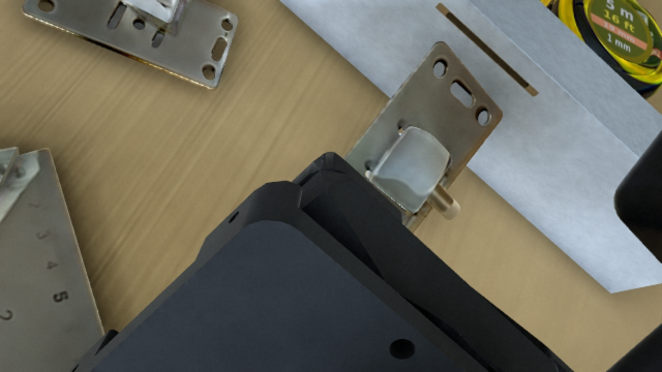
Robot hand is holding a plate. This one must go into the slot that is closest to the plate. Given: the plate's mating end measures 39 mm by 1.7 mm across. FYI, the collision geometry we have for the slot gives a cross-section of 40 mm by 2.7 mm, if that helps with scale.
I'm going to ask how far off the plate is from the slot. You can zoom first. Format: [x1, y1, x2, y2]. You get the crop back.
[330, 0, 630, 300]
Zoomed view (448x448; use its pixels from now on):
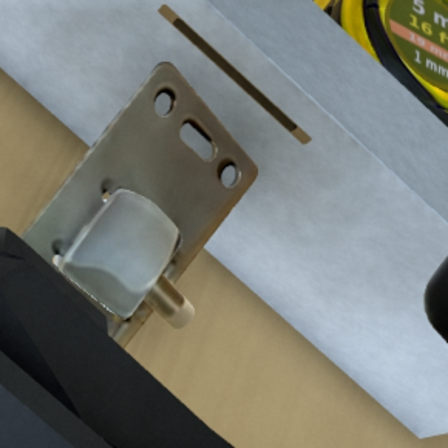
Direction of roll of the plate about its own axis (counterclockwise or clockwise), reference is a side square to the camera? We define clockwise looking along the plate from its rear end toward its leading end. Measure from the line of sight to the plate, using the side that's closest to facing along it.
clockwise
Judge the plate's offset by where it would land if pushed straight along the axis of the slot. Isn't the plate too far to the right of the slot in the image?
Yes
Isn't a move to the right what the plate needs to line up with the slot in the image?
No
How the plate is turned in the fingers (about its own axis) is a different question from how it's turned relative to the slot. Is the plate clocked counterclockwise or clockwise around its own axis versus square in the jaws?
clockwise
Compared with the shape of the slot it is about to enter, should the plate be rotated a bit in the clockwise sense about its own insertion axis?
No
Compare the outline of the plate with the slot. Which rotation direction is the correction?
Counterclockwise
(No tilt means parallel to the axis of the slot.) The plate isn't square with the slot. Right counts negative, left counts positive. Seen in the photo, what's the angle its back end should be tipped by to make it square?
-4°
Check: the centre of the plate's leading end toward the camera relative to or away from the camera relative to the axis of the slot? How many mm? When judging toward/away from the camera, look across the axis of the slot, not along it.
toward, 7 mm
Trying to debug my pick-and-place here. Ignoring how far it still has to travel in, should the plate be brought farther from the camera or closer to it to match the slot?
Farther
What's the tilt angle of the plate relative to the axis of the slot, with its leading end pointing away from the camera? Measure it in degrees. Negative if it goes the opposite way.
-26
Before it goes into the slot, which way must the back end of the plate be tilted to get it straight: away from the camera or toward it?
The back end must be tilted 26° toward the camera.
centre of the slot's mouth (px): [235, 75]
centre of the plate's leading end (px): [215, 114]
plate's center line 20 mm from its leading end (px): [161, 183]
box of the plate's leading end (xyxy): [163, 57, 262, 167]
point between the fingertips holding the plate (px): [46, 328]
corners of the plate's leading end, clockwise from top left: [163, 57], [167, 57], [262, 167], [258, 166]
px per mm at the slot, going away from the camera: 3.2
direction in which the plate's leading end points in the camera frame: [0.62, -0.79, 0.05]
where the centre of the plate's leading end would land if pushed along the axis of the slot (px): [252, 59]
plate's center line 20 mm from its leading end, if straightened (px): [176, 170]
